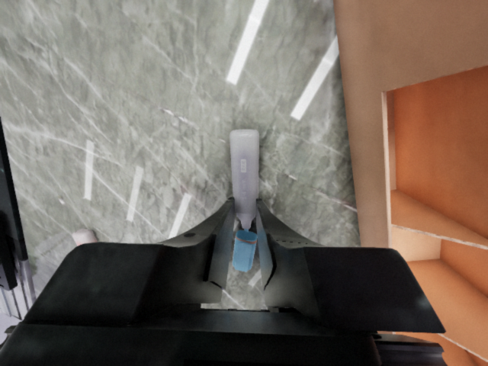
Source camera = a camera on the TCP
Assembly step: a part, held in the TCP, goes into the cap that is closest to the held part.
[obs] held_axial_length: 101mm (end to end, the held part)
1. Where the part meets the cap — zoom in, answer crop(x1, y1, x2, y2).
crop(200, 160, 300, 260)
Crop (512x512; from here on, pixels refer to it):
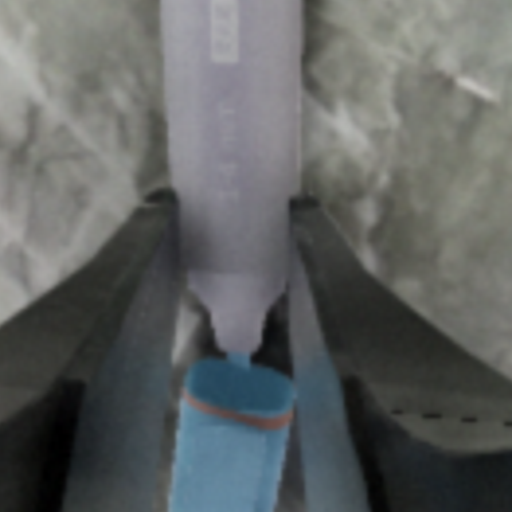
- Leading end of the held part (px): (243, 366)
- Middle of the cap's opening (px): (240, 385)
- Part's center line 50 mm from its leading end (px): (239, 148)
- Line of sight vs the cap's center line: 49 degrees
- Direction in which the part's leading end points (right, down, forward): [0.02, 0.91, 0.41]
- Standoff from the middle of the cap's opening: 5 mm
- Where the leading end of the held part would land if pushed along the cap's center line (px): (240, 386)
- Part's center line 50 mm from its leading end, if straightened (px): (278, 145)
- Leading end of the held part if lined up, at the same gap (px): (243, 366)
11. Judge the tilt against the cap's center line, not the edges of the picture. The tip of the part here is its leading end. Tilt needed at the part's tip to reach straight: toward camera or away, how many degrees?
Toward, 3°
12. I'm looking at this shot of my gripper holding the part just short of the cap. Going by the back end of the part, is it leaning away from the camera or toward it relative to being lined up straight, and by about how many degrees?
Toward the camera, 3°
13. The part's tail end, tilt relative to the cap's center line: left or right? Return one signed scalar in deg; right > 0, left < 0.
-8
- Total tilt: 8 degrees
